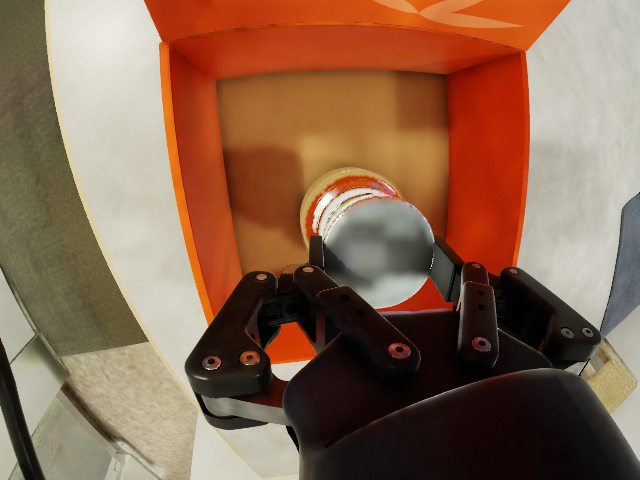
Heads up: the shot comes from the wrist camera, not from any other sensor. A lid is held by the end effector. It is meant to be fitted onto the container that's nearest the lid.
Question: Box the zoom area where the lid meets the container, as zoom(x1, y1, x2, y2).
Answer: zoom(290, 140, 460, 310)
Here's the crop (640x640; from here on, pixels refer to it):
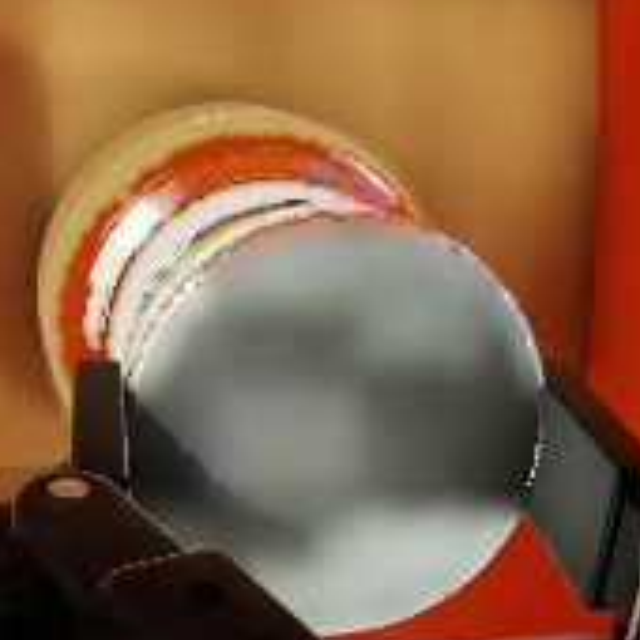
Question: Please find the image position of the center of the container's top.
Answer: [289, 364]
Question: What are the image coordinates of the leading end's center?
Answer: [326, 412]
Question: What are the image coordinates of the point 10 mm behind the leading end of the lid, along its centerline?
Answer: [338, 427]
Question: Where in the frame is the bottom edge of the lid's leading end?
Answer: [316, 604]
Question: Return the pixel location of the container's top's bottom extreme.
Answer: [280, 514]
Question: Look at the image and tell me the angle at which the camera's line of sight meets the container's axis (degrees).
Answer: 24.8°
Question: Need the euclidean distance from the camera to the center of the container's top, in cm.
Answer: 20.0 cm
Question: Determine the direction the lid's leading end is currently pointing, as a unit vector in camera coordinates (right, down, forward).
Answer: [0.00, -0.19, 0.98]
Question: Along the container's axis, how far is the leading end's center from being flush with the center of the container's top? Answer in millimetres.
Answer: 28.1 mm
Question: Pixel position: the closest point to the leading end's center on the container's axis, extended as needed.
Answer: [338, 422]
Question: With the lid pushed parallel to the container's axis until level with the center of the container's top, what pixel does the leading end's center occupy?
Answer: [278, 355]
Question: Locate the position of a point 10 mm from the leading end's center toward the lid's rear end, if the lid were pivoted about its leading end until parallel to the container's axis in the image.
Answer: [347, 436]
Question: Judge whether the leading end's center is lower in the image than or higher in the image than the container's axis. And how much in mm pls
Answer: higher, 1.8 mm
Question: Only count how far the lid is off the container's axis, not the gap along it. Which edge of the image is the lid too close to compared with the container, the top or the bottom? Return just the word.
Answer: top
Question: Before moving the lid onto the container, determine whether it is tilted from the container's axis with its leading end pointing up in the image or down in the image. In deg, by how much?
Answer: down, 8.1°
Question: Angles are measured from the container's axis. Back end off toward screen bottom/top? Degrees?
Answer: Toward screen top, 8.1°
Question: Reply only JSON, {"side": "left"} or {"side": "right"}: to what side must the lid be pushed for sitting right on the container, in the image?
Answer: {"side": "right"}
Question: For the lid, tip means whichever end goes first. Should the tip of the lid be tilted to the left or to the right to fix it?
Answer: The tip should be tilted to the left.
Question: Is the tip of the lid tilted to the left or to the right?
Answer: The tip is tilted to the right.
